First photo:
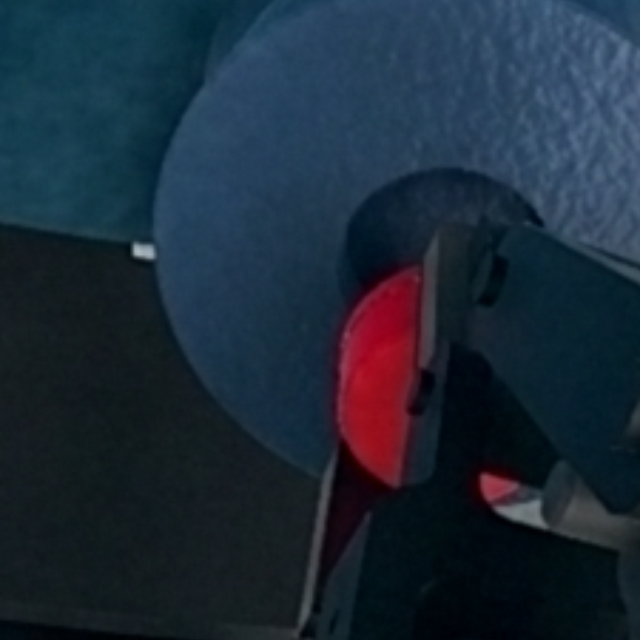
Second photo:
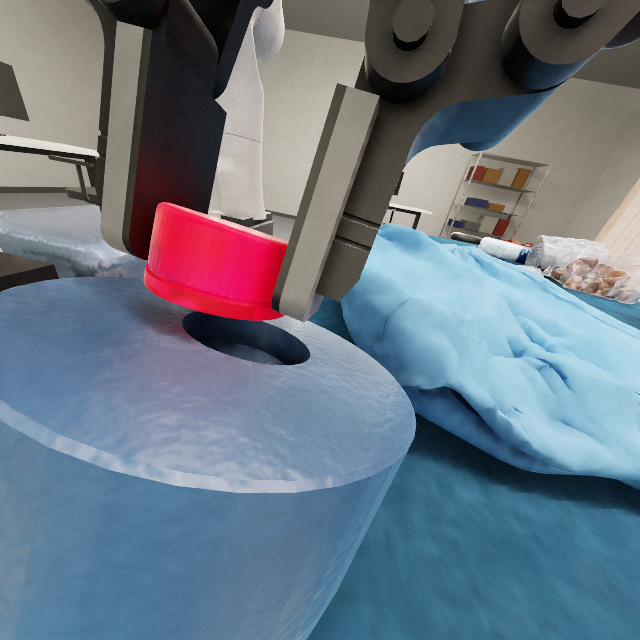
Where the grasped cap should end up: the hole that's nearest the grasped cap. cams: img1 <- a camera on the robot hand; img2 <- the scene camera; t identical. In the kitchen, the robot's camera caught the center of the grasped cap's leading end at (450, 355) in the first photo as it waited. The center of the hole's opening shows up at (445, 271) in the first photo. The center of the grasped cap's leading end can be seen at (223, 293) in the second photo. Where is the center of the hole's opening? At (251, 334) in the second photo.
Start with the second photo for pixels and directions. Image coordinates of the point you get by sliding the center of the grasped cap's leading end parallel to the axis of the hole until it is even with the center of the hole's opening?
(214, 326)

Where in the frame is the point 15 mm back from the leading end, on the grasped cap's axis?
(237, 231)

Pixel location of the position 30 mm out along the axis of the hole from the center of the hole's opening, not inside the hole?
(287, 221)

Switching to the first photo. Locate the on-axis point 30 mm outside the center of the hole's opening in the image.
(426, 380)

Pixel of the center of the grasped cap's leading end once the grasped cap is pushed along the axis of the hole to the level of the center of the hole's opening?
(455, 326)

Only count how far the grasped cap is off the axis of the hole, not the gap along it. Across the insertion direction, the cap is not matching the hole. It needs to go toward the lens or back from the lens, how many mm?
Toward the lens, 8.9 mm.

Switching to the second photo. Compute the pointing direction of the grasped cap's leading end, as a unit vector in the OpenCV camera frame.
[-0.32, 0.90, 0.28]

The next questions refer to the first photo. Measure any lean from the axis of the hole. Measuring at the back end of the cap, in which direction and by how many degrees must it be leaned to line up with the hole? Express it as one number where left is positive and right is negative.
+5°

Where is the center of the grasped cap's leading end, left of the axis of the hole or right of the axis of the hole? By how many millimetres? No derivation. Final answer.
Right, 2.7 mm

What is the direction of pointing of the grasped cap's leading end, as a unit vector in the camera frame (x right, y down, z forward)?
[0.05, -0.30, 0.95]

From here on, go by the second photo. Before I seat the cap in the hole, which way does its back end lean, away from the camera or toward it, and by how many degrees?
Toward the camera, by 5 degrees.
